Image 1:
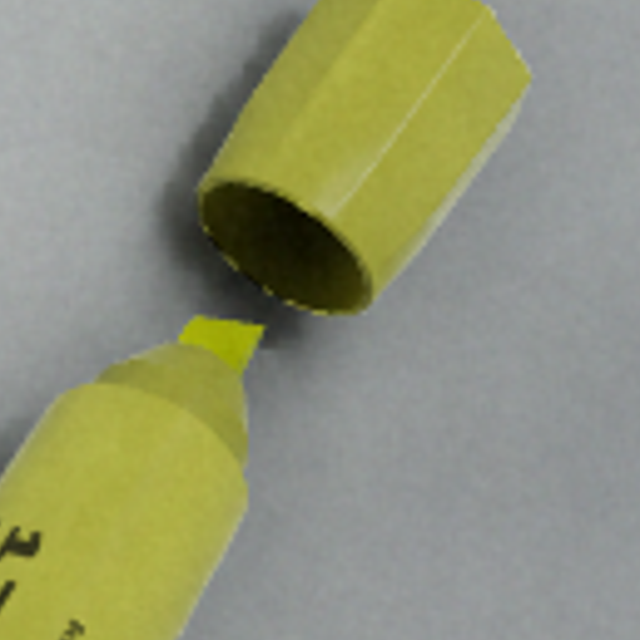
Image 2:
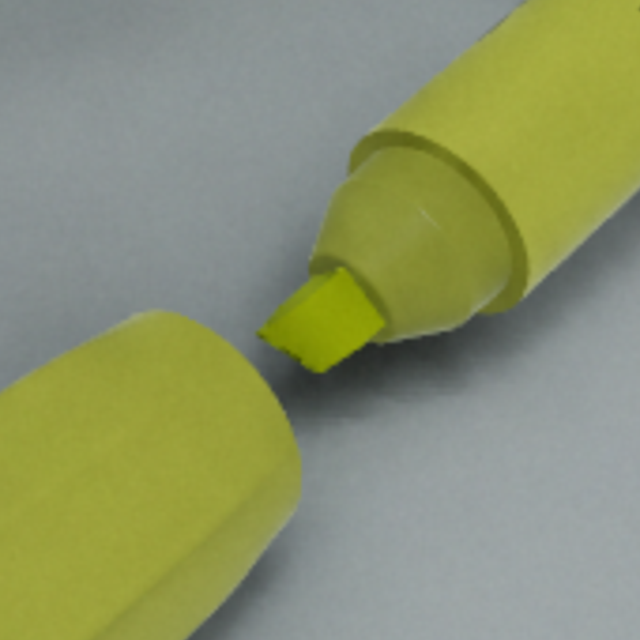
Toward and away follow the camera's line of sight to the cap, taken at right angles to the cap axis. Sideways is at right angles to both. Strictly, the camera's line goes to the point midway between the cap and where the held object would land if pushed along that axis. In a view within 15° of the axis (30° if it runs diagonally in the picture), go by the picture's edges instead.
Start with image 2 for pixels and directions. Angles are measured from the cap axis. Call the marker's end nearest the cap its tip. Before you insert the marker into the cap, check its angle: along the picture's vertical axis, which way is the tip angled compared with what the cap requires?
Down
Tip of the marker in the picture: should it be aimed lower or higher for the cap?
higher
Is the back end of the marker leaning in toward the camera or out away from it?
toward
